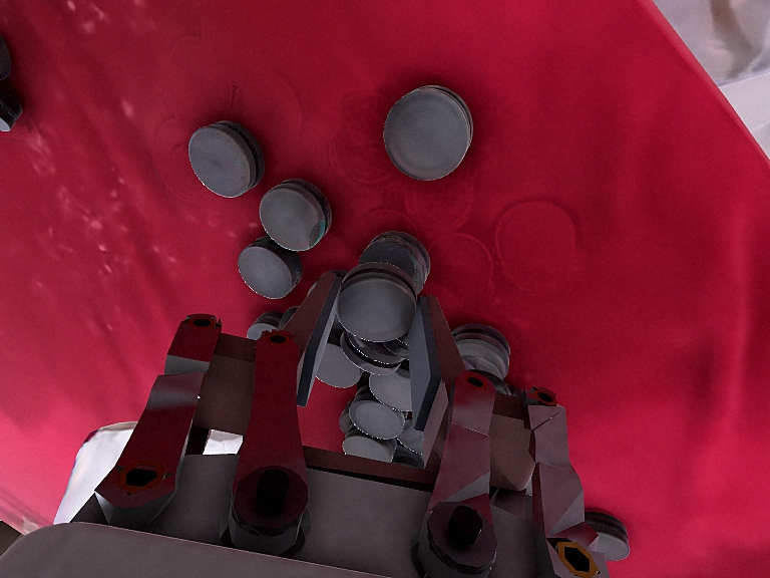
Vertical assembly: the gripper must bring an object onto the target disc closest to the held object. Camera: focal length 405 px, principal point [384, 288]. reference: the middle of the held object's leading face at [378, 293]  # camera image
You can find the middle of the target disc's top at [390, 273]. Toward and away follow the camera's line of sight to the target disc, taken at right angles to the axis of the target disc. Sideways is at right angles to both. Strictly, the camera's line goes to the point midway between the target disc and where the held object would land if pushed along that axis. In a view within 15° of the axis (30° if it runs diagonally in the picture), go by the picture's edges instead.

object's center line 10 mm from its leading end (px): [375, 308]
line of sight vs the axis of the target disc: 35.6 degrees
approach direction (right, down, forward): [0.31, -0.53, 0.79]
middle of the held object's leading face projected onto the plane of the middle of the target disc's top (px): [392, 270]
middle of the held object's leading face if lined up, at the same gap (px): [376, 297]
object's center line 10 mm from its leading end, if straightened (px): [370, 306]
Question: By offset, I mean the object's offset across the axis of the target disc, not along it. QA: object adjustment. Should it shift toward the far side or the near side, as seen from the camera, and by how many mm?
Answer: Far side, 2.3 mm
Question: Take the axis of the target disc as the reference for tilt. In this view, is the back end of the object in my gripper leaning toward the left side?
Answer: No
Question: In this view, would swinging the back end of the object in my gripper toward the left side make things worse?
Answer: No
